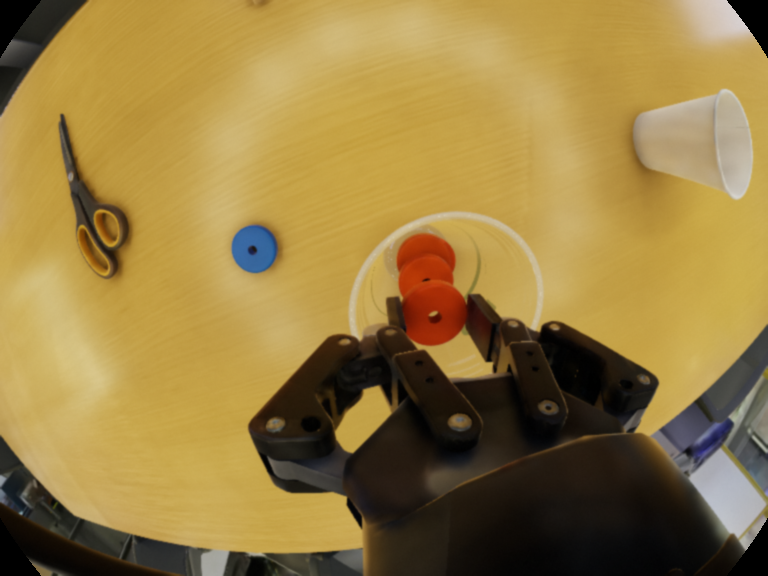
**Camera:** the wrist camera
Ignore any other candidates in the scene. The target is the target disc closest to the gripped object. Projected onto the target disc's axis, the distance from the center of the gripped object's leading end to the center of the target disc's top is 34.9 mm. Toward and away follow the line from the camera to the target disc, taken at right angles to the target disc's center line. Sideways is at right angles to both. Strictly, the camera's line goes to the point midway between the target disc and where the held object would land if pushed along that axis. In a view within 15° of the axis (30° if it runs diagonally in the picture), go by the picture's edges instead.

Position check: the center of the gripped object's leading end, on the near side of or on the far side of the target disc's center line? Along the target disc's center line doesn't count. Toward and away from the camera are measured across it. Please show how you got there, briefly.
Leading end at (431,310), target disc at (427,283)
Gap along the axis ≈ 34.9 mm
Pushed straight on, it lands at (421,288)
Its miss has a component of 2.0 px to the far side
Scale that way ≈ 1.37 px/mm
Offset = 2.0 / 1.37 = 1.5 mm
Answer: far side

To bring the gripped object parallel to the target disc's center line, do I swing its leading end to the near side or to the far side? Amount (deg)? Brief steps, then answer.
Leading end at (431,310)
10 mm back along its center line: (435,318)
If it were straight, that would be at (435,318)
The difference has a component of 0.1 px to the far side
At about 1.61 px/mm, that's 0.1 / 1.61 = 0.1 mm
Its tail end leans asin(0.1 / 10) = 1° that way, so its leading end points to the near side
Answer: far side, 1°

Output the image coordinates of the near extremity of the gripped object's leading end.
(418,282)

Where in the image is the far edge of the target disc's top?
(437,306)

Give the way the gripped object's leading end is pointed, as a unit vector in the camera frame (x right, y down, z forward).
[-0.05, -0.36, 0.93]

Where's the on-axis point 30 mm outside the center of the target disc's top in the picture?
(436,301)

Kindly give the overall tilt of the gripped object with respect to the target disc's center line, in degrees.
1°
